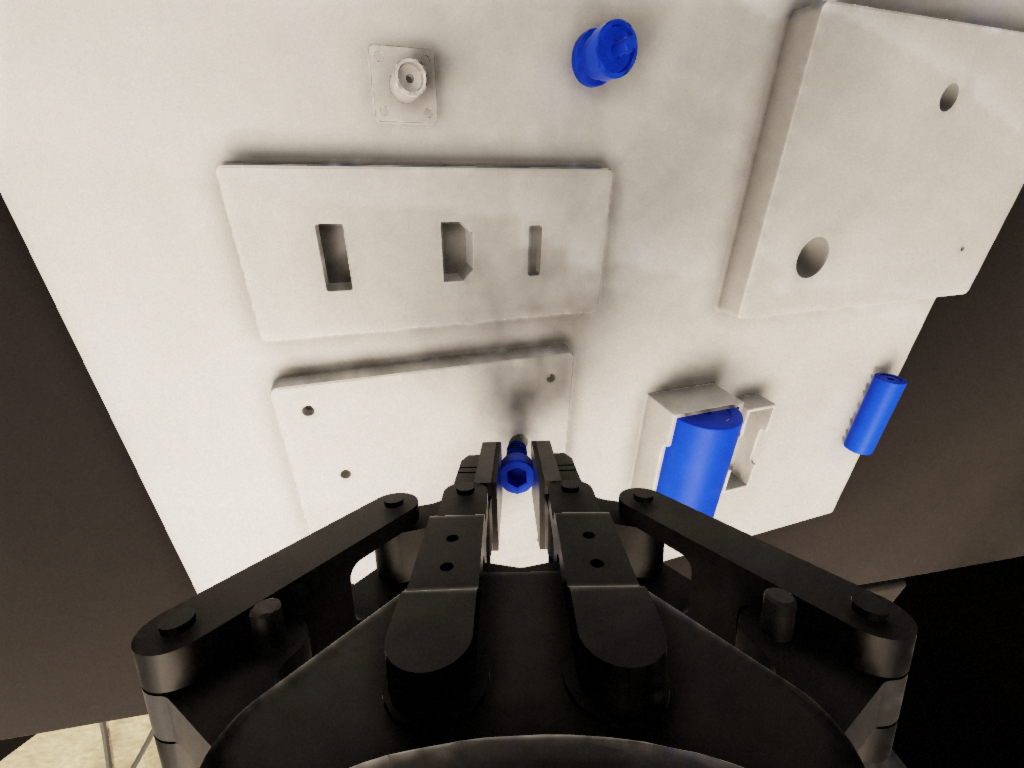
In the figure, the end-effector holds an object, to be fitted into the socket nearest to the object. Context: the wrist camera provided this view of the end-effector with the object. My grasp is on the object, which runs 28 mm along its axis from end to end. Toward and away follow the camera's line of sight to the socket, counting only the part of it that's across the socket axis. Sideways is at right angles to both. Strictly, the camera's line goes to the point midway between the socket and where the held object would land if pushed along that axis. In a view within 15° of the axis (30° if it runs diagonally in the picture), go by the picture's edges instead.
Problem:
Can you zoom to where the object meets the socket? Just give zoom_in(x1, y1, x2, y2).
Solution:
zoom_in(460, 430, 560, 530)
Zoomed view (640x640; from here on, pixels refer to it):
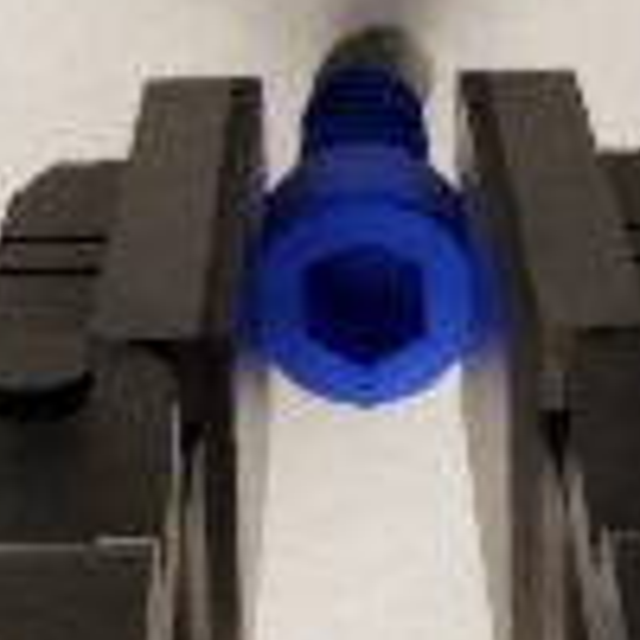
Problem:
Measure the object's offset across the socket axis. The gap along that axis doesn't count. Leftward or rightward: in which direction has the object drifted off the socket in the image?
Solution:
Leftward
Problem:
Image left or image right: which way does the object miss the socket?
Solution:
Image left
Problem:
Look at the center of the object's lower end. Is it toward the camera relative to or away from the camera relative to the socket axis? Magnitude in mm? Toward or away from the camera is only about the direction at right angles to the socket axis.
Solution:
1.0 mm toward
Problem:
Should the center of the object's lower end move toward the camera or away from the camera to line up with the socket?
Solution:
Away
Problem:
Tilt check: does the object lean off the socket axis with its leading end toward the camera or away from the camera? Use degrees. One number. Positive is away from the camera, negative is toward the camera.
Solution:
23
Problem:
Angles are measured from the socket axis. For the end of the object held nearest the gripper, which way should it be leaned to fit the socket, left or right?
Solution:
right
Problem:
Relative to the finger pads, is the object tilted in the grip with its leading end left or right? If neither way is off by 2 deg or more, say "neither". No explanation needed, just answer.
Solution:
neither
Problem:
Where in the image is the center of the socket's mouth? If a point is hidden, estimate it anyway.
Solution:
(375, 84)
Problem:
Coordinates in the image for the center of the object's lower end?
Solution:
(363, 125)
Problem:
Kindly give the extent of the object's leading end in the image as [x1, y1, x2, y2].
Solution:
[299, 64, 426, 185]
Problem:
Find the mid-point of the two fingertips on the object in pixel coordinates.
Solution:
(363, 280)
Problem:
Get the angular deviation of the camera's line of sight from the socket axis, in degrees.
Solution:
40
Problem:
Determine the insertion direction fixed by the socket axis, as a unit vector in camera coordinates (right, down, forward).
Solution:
[-0.31, -0.44, 0.84]
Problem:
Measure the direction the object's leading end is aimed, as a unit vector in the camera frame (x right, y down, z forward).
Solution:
[0.01, -0.20, 0.98]
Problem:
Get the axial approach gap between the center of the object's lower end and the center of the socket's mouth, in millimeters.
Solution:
4.1
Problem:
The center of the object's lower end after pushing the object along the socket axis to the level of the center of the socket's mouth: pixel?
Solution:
(343, 89)
